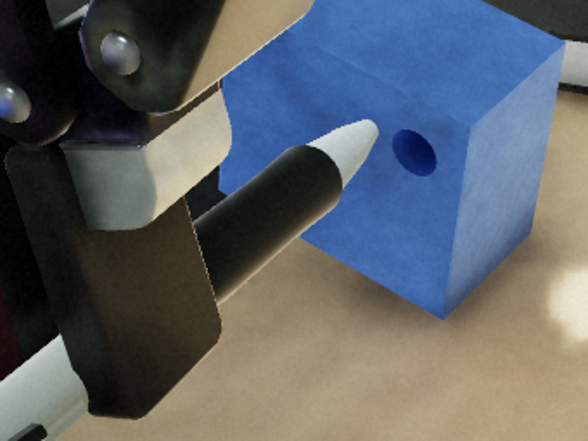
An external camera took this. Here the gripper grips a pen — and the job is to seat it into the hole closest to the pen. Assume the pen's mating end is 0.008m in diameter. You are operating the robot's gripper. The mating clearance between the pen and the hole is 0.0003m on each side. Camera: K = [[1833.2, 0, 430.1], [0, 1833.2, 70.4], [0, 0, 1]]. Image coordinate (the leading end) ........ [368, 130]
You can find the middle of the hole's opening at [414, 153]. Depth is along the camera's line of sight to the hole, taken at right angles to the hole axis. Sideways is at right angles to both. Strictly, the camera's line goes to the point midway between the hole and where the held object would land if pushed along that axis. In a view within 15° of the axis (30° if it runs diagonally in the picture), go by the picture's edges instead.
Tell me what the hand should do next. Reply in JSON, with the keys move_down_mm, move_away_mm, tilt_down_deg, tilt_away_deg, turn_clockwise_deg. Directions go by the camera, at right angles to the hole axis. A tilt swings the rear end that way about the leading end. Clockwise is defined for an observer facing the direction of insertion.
{"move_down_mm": 7.5, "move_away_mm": -1.1, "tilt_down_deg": 0, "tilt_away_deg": 10, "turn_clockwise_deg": 0}
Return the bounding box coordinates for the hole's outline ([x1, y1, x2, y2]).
[392, 129, 436, 176]
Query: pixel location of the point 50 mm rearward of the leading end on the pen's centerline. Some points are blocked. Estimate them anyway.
[188, 279]
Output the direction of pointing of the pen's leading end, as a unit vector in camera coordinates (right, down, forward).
[0.47, -0.38, 0.80]
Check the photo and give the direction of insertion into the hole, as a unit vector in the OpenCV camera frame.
[0.57, -0.47, 0.67]
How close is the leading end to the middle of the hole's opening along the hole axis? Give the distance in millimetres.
3.2 mm
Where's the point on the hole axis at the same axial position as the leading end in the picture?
[402, 163]
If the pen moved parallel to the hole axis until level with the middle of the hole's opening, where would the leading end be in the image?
[380, 120]
